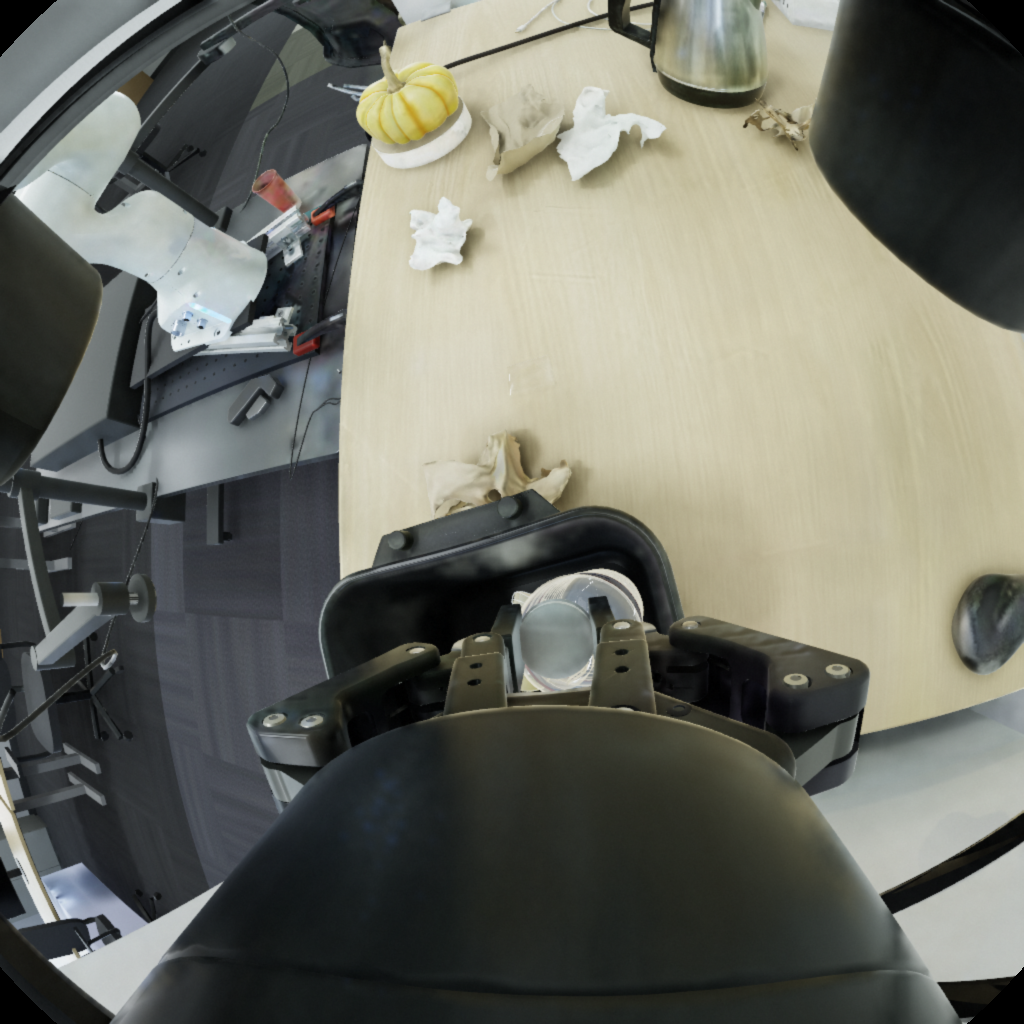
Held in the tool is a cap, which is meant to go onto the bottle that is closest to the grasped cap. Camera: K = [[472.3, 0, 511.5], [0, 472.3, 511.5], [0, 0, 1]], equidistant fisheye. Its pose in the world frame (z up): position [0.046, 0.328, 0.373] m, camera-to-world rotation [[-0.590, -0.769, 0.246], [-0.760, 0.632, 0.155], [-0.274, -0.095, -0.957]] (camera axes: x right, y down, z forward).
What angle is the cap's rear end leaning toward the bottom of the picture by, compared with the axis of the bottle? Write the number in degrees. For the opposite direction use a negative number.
-3

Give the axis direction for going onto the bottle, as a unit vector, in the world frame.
[0.00, 0.00, -1.00]

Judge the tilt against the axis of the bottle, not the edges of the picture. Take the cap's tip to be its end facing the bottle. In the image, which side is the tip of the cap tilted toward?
Left

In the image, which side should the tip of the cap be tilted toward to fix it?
Right

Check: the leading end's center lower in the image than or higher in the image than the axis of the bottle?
higher

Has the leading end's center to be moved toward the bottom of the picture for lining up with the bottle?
yes

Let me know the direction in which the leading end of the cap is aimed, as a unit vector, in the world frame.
[0.06, 0.15, -0.99]

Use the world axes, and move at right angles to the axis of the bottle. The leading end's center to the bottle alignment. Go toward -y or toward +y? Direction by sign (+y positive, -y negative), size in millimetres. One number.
6.5
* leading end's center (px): [556, 637]
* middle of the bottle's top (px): [560, 659]
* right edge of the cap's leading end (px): [596, 637]
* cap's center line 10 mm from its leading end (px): [556, 641]
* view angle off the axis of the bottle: 16°
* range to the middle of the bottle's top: 18.8 cm
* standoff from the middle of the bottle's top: 9.7 mm
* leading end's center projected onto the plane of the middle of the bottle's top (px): [561, 633]
